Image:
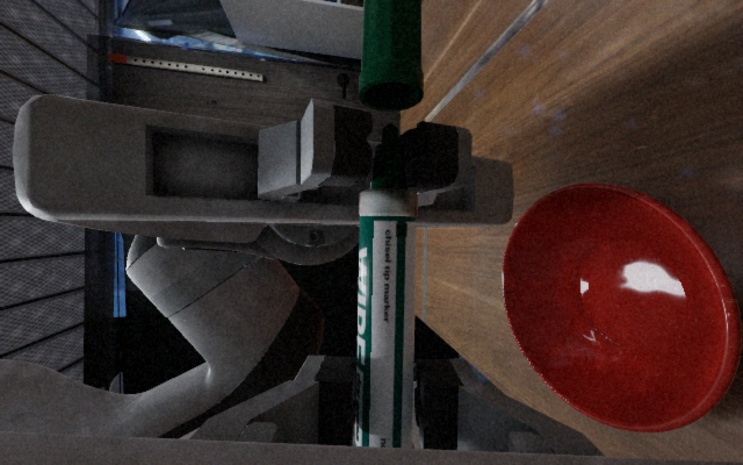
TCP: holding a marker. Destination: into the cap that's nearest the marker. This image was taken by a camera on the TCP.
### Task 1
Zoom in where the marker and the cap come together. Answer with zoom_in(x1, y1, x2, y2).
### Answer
zoom_in(290, 70, 470, 250)
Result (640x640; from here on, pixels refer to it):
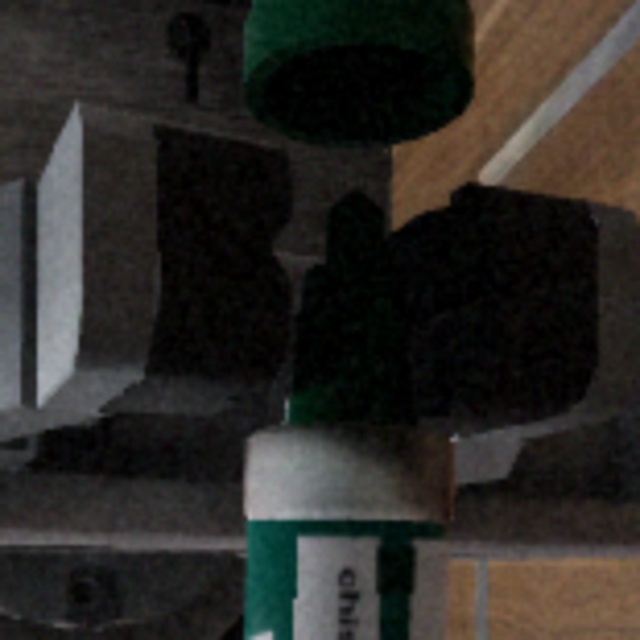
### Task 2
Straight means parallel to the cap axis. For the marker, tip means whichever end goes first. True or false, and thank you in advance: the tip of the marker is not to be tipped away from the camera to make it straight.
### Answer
False
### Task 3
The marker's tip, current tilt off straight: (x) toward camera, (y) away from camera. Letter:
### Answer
x
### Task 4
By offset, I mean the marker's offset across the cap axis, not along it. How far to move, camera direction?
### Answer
3 mm toward the camera.
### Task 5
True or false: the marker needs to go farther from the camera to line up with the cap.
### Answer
False
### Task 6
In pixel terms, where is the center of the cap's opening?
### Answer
[358, 97]
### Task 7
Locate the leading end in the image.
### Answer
[355, 187]
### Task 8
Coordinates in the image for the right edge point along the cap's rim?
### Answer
[456, 95]
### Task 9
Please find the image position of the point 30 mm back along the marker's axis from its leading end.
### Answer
[347, 560]
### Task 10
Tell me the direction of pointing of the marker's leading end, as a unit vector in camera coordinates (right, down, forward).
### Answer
[0.02, -1.00, -0.02]
